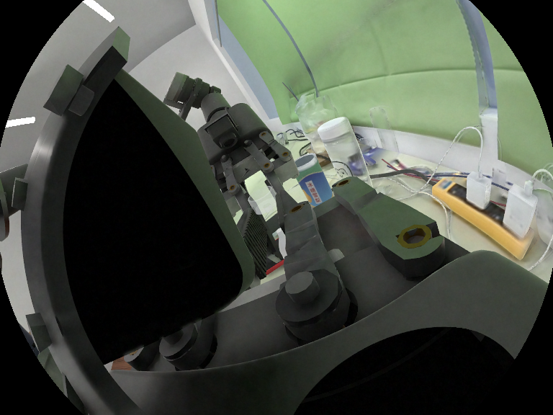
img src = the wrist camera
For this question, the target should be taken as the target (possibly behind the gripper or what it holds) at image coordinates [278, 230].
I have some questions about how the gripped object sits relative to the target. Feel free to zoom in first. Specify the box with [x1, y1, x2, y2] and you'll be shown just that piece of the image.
[220, 150, 320, 250]
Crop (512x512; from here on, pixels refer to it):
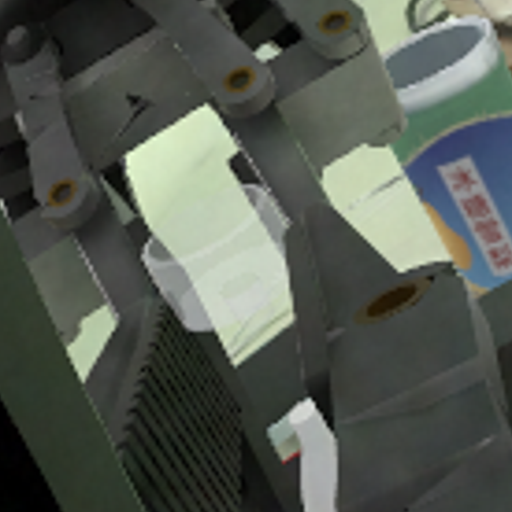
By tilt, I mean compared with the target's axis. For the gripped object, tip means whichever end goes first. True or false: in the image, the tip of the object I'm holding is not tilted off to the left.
False
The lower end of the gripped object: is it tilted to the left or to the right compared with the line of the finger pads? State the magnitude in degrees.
Left, 2°
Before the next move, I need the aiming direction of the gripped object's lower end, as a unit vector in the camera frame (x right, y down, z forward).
[0.43, 0.78, 0.46]
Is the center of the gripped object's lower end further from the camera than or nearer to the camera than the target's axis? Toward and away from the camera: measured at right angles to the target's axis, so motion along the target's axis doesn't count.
Further
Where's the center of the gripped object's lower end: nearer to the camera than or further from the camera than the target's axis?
Further
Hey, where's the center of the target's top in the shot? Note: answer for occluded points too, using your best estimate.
(302, 411)
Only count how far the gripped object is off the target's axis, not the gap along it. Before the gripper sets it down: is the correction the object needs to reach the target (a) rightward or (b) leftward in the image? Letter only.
b
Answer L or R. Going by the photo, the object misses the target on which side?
R
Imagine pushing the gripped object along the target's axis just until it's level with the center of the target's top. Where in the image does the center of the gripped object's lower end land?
(303, 384)
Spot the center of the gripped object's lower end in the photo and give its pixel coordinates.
(258, 318)
